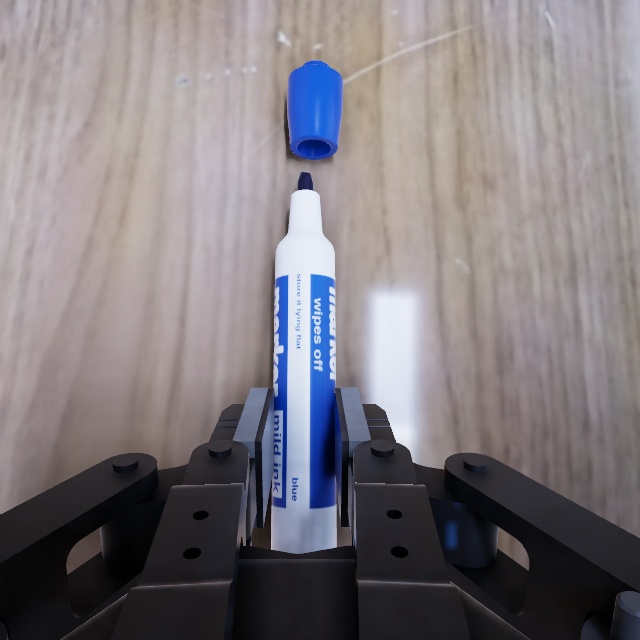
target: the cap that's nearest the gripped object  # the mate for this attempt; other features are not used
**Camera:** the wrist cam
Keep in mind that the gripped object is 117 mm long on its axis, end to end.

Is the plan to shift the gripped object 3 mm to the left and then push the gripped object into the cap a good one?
Not yet. That move goes the wrong way. Shift the gripped object 3 mm to the right. Then push it straight in.
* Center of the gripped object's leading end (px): [303, 170]
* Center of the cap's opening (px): [313, 148]
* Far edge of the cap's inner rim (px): [313, 156]
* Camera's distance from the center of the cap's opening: 18.1 cm
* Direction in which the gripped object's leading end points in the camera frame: [0.00, -0.98, 0.18]
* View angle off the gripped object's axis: 64.3°
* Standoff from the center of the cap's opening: 8 mm
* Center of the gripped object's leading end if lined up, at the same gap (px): [313, 170]
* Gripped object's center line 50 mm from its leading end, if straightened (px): [299, 326]
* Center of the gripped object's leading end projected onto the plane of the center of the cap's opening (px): [304, 148]
